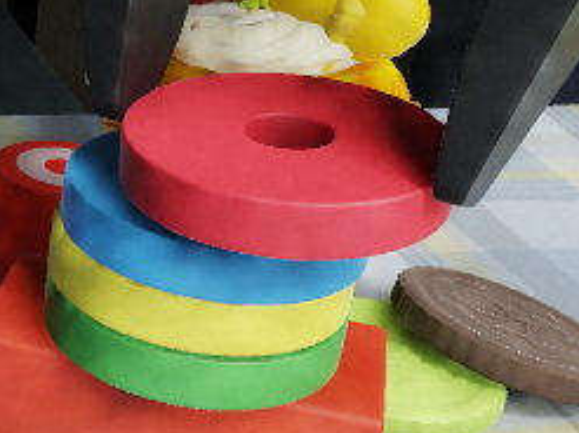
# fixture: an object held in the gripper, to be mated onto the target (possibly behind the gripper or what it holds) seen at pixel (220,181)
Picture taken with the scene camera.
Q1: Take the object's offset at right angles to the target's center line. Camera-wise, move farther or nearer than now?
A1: Farther
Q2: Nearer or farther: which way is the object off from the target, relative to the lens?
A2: Nearer
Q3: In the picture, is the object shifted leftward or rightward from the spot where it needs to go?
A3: It's shifted rightward.
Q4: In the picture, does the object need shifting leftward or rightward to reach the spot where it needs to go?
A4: It needs shifting leftward.
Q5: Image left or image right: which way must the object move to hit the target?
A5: Image left
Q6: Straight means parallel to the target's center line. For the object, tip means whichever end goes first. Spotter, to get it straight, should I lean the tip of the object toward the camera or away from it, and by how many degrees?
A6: Toward the camera, 3.1°
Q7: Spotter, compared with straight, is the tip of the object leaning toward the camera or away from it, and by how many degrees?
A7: Away from the camera, 3.1°
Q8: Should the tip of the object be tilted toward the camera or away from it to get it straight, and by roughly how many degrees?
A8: Toward the camera, 3.1°
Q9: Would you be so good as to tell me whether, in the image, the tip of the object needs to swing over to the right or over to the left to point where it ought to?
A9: It needs to swing 4.4° over to the left.
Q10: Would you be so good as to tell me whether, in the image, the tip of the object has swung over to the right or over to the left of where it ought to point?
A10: It has swung 4.4° over to the right.
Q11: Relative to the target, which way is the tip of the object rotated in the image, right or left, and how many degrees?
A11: Right, 4.4 degrees
